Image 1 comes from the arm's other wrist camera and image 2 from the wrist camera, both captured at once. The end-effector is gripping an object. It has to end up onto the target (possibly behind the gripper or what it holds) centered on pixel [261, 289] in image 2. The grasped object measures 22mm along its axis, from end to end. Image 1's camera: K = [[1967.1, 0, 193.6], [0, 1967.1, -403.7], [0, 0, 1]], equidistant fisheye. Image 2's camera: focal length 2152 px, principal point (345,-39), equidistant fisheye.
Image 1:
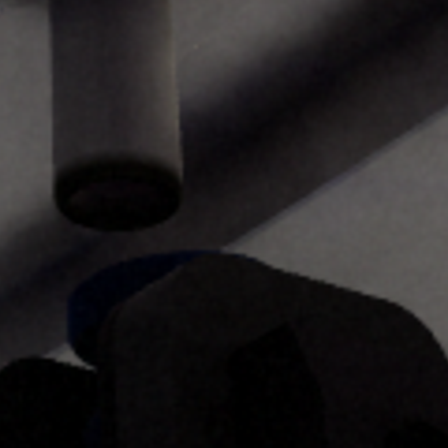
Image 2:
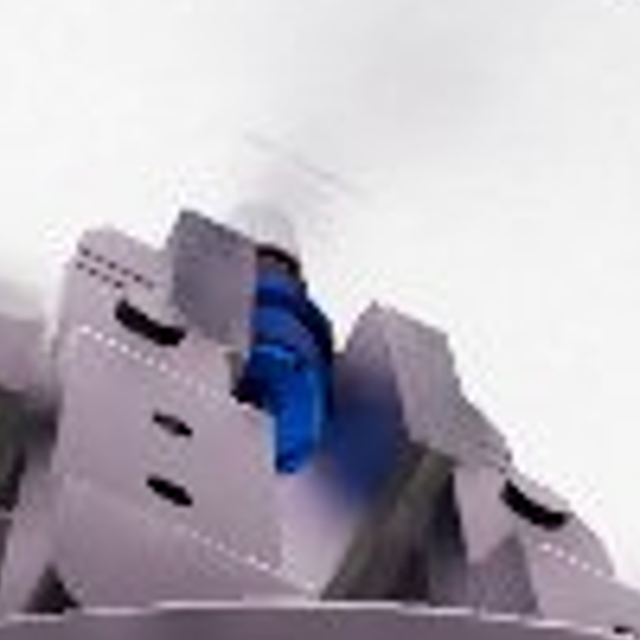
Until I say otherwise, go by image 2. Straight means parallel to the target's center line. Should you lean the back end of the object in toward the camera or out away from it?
toward

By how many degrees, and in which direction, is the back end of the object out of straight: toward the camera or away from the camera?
3°, away from the camera

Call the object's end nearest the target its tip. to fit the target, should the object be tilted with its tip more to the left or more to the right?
left

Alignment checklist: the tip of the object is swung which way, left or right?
right

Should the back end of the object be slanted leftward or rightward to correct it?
It should be slanted rightward.

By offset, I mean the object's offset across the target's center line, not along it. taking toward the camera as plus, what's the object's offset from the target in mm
-3.5 mm

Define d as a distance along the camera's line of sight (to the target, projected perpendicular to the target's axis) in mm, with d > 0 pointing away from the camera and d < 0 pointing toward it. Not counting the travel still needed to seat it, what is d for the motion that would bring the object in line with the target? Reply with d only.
-3.5

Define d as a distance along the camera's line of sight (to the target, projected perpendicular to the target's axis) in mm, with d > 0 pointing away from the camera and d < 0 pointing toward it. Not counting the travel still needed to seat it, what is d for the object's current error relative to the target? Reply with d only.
3.5
